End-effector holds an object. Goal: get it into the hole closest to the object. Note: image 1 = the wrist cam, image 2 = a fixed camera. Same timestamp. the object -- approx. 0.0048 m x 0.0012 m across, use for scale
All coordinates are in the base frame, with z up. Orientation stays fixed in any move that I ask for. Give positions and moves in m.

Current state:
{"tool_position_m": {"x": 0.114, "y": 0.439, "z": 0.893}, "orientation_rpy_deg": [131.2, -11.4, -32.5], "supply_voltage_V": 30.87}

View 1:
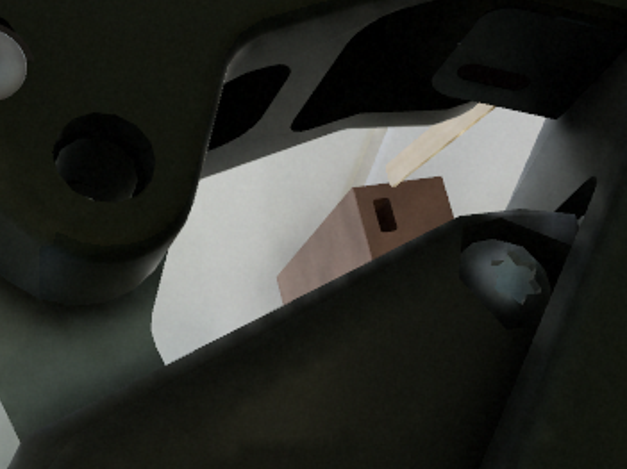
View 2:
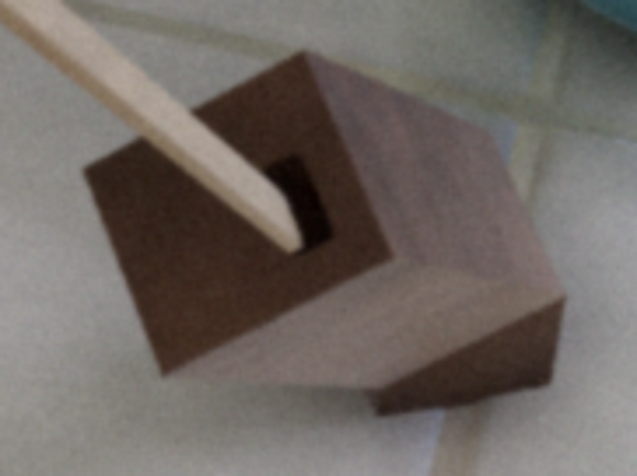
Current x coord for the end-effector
0.114

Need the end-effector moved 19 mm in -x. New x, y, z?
{"x": 0.095, "y": 0.439, "z": 0.893}
